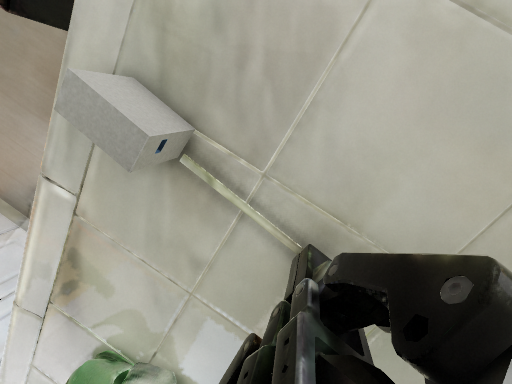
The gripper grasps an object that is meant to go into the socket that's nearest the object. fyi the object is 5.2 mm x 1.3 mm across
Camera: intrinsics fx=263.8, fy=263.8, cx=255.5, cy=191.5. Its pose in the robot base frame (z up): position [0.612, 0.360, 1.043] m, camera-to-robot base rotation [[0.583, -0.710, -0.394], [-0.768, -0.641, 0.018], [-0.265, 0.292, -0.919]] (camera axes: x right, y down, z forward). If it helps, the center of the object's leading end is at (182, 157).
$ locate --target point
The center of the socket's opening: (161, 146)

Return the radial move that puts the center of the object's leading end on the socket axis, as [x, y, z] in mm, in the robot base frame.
[1.8, 0.0, 8.8]
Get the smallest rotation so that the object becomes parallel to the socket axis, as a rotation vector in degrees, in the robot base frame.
[-2, 0, 0]
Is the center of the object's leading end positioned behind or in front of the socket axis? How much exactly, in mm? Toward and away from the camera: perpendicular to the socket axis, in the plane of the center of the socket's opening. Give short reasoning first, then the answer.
Leading end at (182, 157), socket at (161, 146)
Gap along the axis ≈ 9.2 mm
Pushed straight in, it lands at (169, 146)
Its miss has a component of 6.2 px away from the viewer
Scale that way ≈ 0.73 px/mm
Offset = 6.2 / 0.73 = 8.5 mm
So: Behind, 8.5 mm
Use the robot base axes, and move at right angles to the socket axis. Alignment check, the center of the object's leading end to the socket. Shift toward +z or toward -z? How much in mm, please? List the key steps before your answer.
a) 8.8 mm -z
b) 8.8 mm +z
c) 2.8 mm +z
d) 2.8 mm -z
Move toward the bottom of the picture ≈ 2.6 mm, along [-0.88, 0.00, 0.47]
Move away from the viewer ≈ -8.6 mm, along [-0.47, 0.00, -0.88]
z: 2.6 × 0.47 + -8.6 × -0.88 = 8.8 mm
So: b
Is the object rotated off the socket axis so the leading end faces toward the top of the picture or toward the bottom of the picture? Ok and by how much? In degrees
Down, 1°
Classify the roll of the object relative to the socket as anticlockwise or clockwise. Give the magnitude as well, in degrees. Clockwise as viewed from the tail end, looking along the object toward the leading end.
Can't tell exactly from this view: somewhere between 43° clockwise and 7° anticlockwise. I'd look again from closer, or from another side.
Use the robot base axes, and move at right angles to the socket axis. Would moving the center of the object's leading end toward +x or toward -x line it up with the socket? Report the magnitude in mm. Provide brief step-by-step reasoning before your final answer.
Move toward the bottom of the picture ≈ 2.6 mm, along [-0.88, 0.00, 0.47]
Move away from the viewer ≈ -8.6 mm, along [-0.47, 0.00, -0.88]
x: 2.6 × -0.88 + -8.6 × -0.47 = 1.8 mm
So: +x, 1.8 mm
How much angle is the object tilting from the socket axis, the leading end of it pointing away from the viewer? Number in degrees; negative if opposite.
-2
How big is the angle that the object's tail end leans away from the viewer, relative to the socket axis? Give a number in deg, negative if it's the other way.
2
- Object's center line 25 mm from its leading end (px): (217, 185)
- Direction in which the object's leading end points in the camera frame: [-0.78, -0.62, -0.02]
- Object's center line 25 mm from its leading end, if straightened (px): (216, 186)
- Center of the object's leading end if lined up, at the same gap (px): (174, 157)
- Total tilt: 3°
